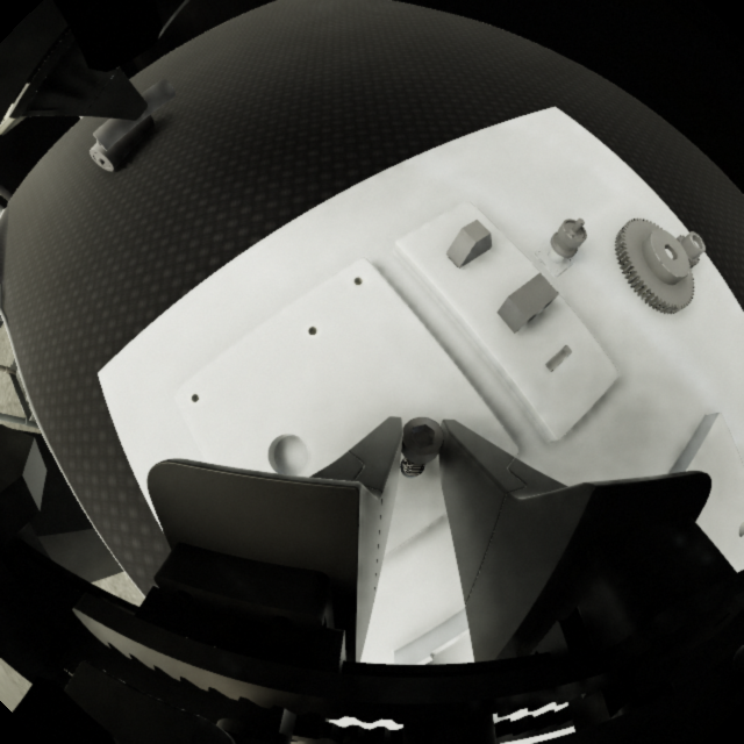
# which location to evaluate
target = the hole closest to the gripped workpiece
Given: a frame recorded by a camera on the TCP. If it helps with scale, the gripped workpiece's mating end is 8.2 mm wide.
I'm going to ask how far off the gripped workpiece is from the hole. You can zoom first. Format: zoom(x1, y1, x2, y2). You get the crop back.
zoom(360, 410, 480, 530)
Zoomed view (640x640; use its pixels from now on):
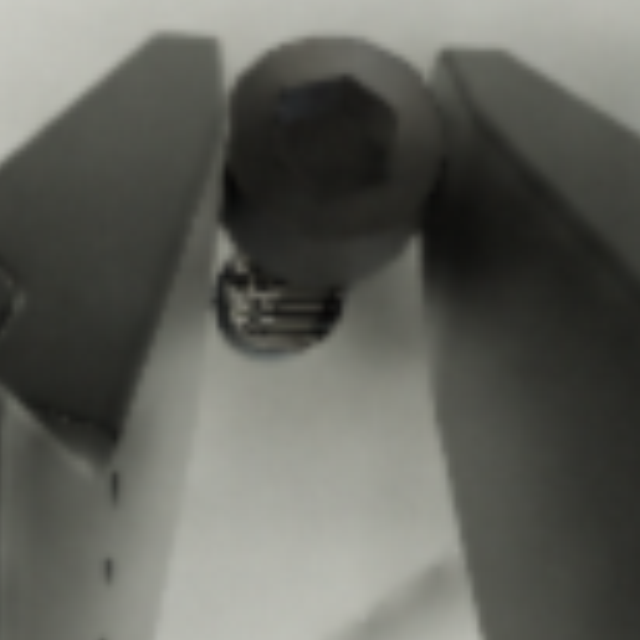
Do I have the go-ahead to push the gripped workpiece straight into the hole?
No. Swing the gripped workpiece's back end 21 degrees down in the image, pivoting on its leading end. Then slide it straight in.
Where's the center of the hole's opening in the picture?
(275, 300)
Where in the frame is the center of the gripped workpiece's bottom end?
(284, 296)
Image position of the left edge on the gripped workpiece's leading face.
(224, 296)
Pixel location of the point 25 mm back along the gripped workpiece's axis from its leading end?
(328, 154)
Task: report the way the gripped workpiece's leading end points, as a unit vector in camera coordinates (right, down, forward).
[0.01, 0.57, 0.82]
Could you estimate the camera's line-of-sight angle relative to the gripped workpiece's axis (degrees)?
20 degrees
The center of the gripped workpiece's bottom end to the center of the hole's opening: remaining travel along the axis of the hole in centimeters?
Unclear when looking along the axis: probably 0.40 to 1.80 cm. A look from the side would settle it.
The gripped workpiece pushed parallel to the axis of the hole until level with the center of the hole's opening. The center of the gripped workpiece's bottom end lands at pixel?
(278, 293)
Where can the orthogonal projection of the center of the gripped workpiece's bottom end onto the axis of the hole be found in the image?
(281, 303)
